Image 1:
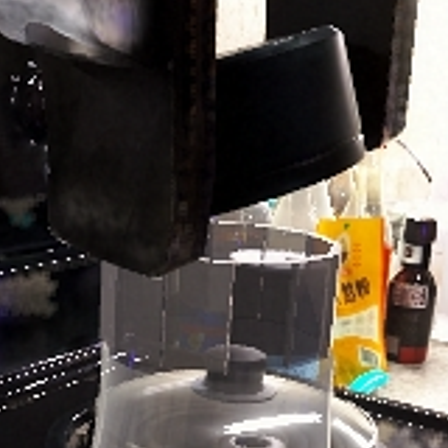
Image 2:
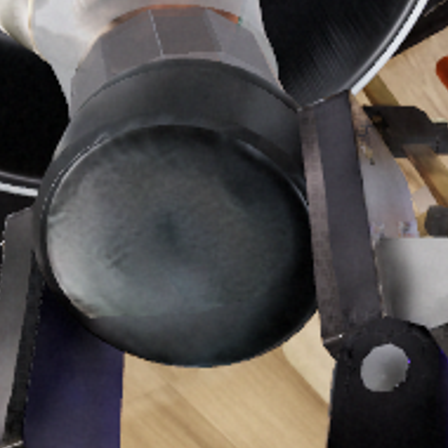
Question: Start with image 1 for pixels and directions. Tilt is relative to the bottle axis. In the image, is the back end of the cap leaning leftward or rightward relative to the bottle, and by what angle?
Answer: Leftward, 17°
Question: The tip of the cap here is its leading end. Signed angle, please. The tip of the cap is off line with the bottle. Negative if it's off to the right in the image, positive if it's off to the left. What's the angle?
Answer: -17°
